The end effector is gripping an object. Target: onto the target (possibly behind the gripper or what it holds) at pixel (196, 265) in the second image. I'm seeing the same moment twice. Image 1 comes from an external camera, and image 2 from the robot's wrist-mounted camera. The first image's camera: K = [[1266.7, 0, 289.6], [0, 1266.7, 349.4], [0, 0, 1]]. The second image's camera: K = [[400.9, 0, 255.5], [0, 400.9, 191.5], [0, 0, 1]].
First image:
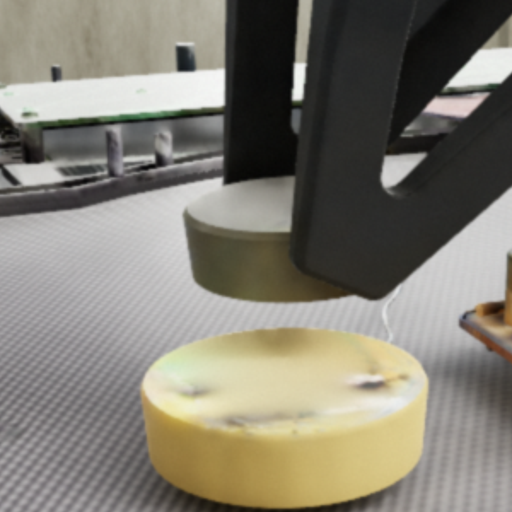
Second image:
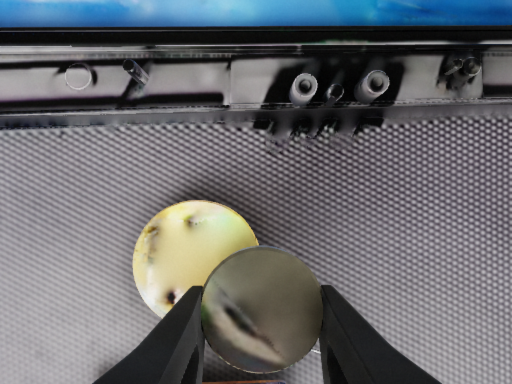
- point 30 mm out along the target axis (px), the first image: (278, 157)
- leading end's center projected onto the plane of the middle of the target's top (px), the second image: (260, 292)
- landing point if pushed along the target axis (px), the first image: (297, 322)
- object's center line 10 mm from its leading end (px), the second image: (261, 311)
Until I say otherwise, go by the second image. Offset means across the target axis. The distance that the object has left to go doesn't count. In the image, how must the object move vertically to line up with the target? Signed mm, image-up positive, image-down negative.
+8 mm
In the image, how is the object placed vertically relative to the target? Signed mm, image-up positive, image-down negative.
-8 mm
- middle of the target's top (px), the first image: (284, 374)
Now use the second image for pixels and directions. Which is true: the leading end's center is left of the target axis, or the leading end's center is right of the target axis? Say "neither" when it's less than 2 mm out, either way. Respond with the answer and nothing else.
right
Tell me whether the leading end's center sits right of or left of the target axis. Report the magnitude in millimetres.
19 mm right
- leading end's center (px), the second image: (261, 300)
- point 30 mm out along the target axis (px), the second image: (178, 292)
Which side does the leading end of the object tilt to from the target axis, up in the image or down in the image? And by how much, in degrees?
1° down
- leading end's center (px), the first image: (296, 268)
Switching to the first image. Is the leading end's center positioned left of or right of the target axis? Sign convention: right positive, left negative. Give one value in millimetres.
2
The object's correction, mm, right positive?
-2 mm
